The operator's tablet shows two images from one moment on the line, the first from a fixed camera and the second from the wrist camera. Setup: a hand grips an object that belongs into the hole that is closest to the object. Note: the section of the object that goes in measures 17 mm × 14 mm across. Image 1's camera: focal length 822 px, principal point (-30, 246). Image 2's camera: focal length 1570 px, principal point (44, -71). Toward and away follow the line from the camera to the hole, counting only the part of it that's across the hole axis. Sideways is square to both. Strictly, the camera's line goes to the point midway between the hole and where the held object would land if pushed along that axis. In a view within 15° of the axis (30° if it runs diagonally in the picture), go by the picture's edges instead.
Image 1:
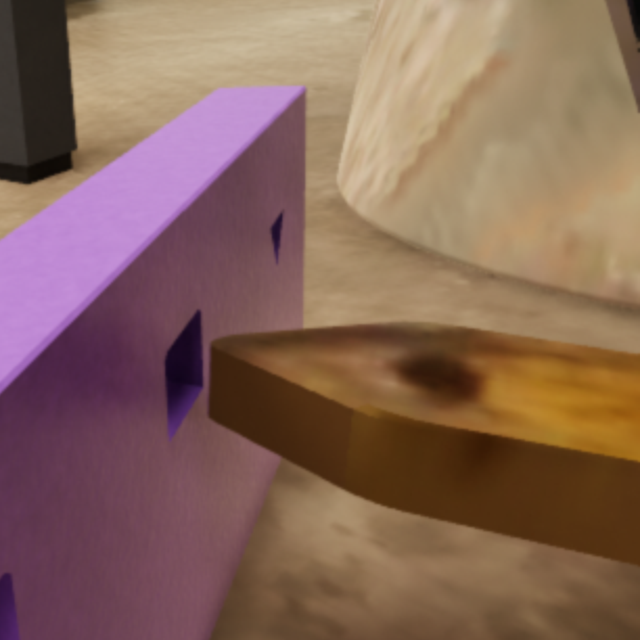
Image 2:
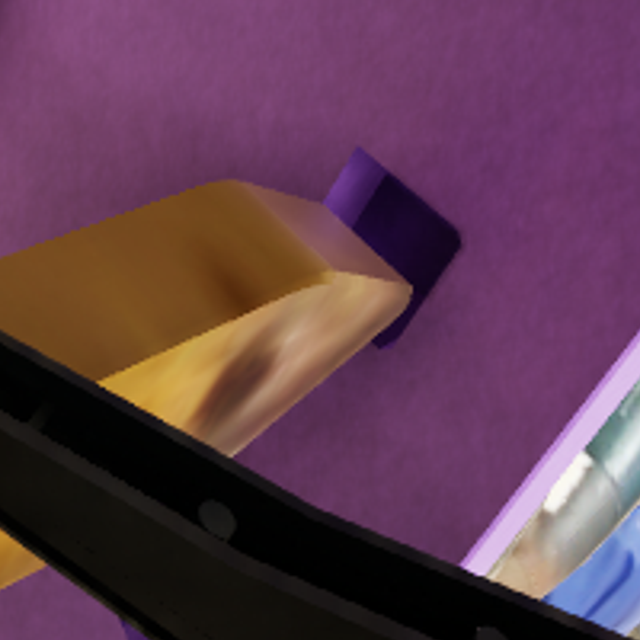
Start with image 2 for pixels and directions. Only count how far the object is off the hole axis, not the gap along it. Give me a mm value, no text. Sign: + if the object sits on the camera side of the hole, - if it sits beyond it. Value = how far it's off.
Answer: 3

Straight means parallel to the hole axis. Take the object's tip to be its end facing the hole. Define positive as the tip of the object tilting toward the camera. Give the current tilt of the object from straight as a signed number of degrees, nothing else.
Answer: 5
